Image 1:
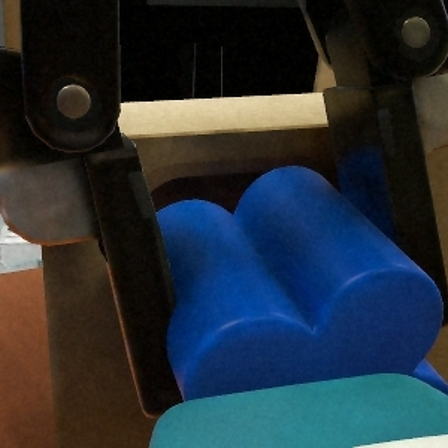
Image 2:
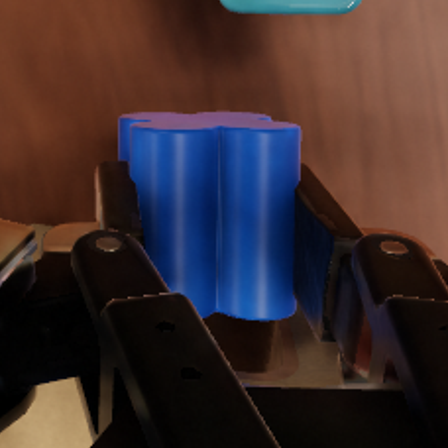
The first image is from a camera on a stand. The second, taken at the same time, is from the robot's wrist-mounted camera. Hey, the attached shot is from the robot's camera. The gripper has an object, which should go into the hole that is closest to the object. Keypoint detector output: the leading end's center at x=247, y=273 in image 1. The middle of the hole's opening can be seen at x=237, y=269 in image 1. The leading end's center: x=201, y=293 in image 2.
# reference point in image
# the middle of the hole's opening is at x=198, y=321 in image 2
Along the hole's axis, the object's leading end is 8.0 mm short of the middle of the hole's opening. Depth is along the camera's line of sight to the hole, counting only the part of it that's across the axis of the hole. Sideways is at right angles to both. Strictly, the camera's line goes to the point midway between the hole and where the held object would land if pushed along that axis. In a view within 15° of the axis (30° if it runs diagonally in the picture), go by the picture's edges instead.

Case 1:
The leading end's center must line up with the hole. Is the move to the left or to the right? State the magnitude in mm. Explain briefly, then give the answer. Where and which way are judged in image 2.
Leading end at x=201, y=293, hole at x=198, y=321
Gap along the axis ≈ 8.0 mm
Pushed straight in, it lands at x=197, y=324
Its miss has a component of 0.5 px to the left
Scale that way ≈ 4.47 px/mm
Offset = 0.5 / 4.47 = 0.1 mm
Final answer: 0.1 mm right
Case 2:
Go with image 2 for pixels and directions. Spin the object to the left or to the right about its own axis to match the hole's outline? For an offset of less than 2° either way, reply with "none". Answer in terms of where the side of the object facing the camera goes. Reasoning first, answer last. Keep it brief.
Across its leading end, its midline runs from x=122, y=294 to x=279, y=291
Matched to the hole, that would run from x=121, y=287 to x=284, y=298
So it's rolled about 14° to the right
Final answer: Left
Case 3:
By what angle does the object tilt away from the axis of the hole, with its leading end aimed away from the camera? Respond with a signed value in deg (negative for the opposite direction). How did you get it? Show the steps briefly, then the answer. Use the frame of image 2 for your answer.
If it were straight, the object would be seen about 63° from end-on
It's seen about 71° from end-on
Its tail end leans 71 - 63 = 8° further from the camera, so its leading end points nearer to the camera
Final answer: -8
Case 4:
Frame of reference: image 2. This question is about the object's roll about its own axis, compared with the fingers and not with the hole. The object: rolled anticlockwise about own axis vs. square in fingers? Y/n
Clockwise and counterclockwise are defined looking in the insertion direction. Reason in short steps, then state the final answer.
Across its leading end, its midline runs from x=122, y=294 to x=279, y=291
Square in the fingers, that would run from x=121, y=291 to x=281, y=294
So it's rolled about 5° anticlockwise
Final answer: Yes
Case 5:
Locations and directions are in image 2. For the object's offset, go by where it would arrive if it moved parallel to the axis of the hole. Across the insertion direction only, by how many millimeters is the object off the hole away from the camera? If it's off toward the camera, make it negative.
-1.7 mm
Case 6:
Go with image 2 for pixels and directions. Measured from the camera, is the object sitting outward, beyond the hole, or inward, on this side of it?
Inward
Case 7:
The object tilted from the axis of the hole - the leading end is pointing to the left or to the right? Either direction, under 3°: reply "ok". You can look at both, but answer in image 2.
Right
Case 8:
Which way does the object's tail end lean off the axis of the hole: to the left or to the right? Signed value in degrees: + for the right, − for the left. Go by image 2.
-5
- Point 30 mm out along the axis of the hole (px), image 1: x=275, y=331
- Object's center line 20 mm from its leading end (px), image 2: x=202, y=206
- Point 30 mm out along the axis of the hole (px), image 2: x=212, y=200
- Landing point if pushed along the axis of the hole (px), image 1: x=238, y=260
